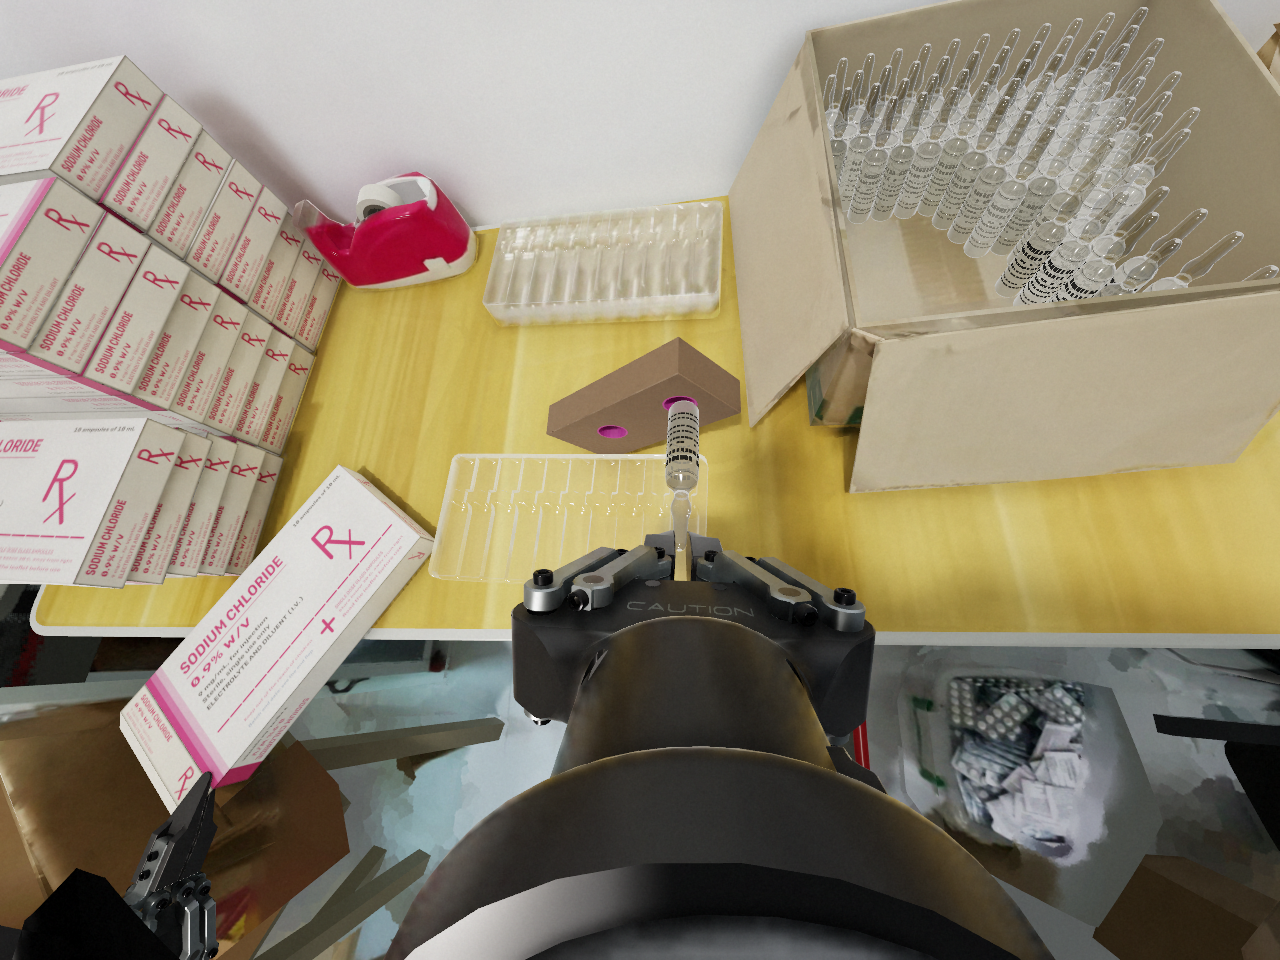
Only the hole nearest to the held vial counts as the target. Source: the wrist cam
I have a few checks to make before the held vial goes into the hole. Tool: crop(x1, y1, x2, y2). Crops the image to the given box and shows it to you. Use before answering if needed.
crop(620, 350, 770, 500)
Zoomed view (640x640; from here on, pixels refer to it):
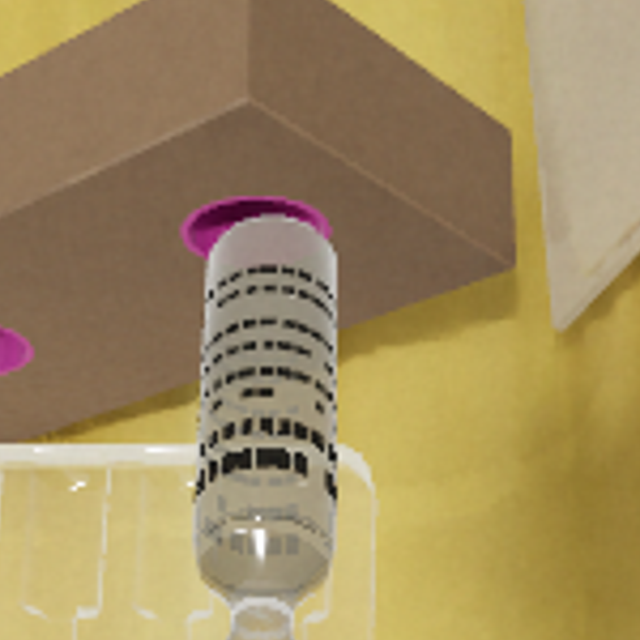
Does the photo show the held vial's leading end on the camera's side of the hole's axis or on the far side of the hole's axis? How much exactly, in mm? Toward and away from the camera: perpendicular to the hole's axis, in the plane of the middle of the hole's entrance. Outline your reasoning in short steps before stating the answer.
Leading end at [272, 258], hole at [255, 233]
Gap along the axis ≈ 4.9 mm
Pushed straight in, it lands at [272, 226]
Its miss has a component of 6.3 px towards the camera
Scale that way ≈ 3.43 px/mm
Offset = 6.3 / 3.43 = 1.8 mm
=> 1.8 mm to the camera's side
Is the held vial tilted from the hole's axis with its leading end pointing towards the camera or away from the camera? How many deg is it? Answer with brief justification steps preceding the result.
If it were straight, the held vial would be seen about 62° from end-on
It's seen about 45° from end-on
Its back end leans 62 - 45 = 17° towards the camera, so its leading end points away from the camera
=> 17° away
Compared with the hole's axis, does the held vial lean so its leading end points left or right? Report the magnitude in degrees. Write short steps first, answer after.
Leading end at [272, 258]
50 mm back along its center line: [264, 544]
If it were straight, that would be at [270, 600]
The difference has a component of 6.8 px left
At about 7.88 px/mm, that's 6.8 / 7.88 = 0.9 mm
Its back end leans asin(0.9 / 50) = 1° that way, so its leading end points right
=> 1° right
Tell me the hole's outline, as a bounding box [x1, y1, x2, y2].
[188, 199, 322, 264]
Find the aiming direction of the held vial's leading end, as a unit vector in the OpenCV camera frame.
[0.08, -0.80, 0.60]
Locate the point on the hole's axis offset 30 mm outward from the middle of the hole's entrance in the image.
[254, 429]
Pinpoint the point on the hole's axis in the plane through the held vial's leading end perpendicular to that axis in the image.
[255, 264]
